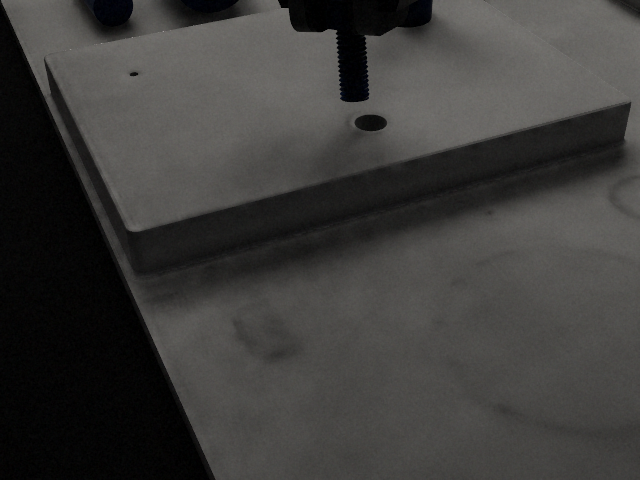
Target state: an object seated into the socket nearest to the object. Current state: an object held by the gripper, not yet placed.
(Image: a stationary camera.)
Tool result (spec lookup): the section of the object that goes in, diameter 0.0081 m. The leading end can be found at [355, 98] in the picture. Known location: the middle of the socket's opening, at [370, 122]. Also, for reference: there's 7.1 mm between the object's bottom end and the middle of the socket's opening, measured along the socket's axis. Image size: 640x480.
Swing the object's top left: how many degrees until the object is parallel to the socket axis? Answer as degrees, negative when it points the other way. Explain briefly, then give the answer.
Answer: Leading end at [355, 98]
10 mm back along its center line: [352, 63]
If it were straight, that would be at [355, 66]
The difference has a component of 2.8 px left
At about 3.68 px/mm, that's 2.8 / 3.68 = 0.8 mm
Its top leans asin(0.8 / 10) = 5° that way, so its leading end points right
Answer: -5
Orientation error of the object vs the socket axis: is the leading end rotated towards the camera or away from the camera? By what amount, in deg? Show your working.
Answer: Leading end at [355, 98]
10 mm back along its center line: [352, 63]
If it were straight, that would be at [355, 66]
The difference has a component of 4.2 px away from the camera
At about 1.67 px/mm, that's 4.2 / 1.67 = 2.5 mm
Its top leans asin(2.5 / 10) = 14° that way, so its leading end points towards the camera
Answer: 14° towards
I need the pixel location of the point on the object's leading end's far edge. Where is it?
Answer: [355, 95]
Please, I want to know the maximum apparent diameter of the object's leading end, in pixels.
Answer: 30
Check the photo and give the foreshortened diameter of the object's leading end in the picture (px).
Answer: 7
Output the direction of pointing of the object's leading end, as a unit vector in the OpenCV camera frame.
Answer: [0.08, 0.92, 0.38]
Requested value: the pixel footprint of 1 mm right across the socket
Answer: 3.6
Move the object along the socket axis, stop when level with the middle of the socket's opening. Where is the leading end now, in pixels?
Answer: [354, 121]
